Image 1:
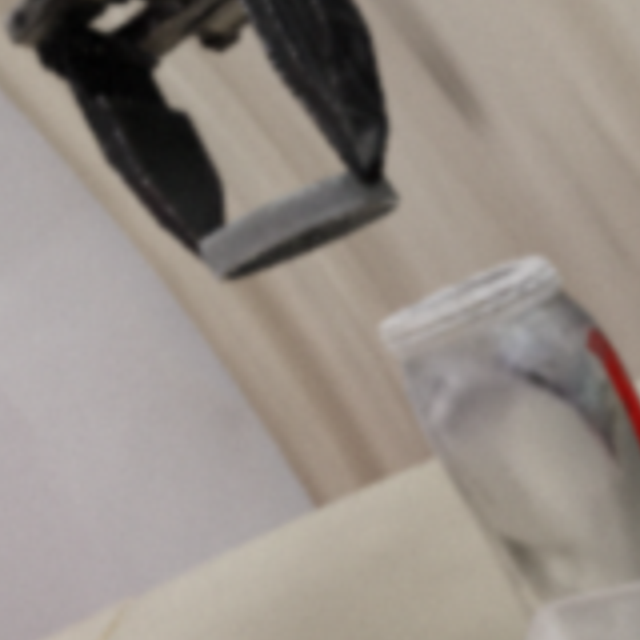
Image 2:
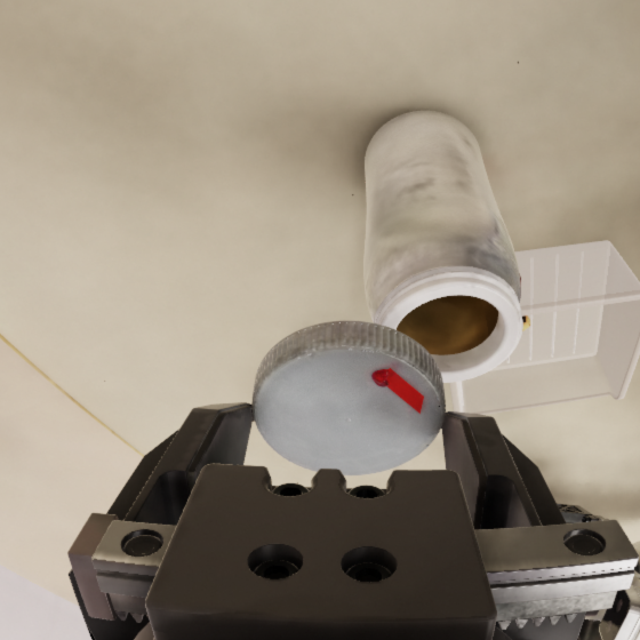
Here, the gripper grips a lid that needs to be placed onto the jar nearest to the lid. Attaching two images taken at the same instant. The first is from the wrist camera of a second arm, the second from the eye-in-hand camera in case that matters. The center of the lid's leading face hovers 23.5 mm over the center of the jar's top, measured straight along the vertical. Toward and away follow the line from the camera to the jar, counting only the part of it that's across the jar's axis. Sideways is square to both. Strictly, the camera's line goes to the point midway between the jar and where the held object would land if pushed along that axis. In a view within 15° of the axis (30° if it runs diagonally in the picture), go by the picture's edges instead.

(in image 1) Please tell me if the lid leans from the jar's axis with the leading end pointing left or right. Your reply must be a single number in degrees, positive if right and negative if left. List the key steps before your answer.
Leading end at (309, 241)
10 mm back along its center line: (286, 205)
If it were straight, that would be at (284, 206)
The difference has a component of 2.2 px right
At about 3.93 px/mm, that's 2.2 / 3.93 = 0.6 mm
Its rear end leans asin(0.6 / 10) = 3° that way, so its leading end points left
=> -3
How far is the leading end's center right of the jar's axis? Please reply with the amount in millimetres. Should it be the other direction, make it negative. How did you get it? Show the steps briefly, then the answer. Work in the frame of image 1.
Leading end at (309, 241), jar at (459, 289)
Gap along the axis ≈ 23.5 mm
Pushed straight on, it lands at (367, 326)
Its miss has a component of 98.1 px left
Scale that way ≈ 4.0 px/mm
Offset = 98.1 / 4.0 = 24.5 mm
=> -24.5
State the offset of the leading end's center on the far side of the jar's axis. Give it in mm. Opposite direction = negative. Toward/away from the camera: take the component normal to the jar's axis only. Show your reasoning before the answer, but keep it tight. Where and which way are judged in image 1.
Image 1: leading end at (309, 241), jar at (459, 289)
Image 2: leading end at (348, 394), jar at (449, 337)
Let g be the gap along the axis, d the offset away from image 1's camera, and s the offset to the right in image 1
s ≈ -24.5 mm
In image 1 it looks 24.6 mm out along the axis: 1.0 g + 0.07 d = 24.6
In image 2 it looks 11.0 mm out along the axis: 0.72 g - 0.65 d - 0.22 s = 11.0
Solving: g = 23.4 mm, d = 17.3 mm
=> 17.3
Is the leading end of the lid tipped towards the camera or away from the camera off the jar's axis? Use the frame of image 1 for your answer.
towards
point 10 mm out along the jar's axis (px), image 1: (434, 249)
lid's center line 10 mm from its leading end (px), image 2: (348, 421)
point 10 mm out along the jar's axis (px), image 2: (453, 362)
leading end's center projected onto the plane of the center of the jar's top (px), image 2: (349, 331)
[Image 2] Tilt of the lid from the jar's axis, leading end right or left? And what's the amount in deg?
left, 1°
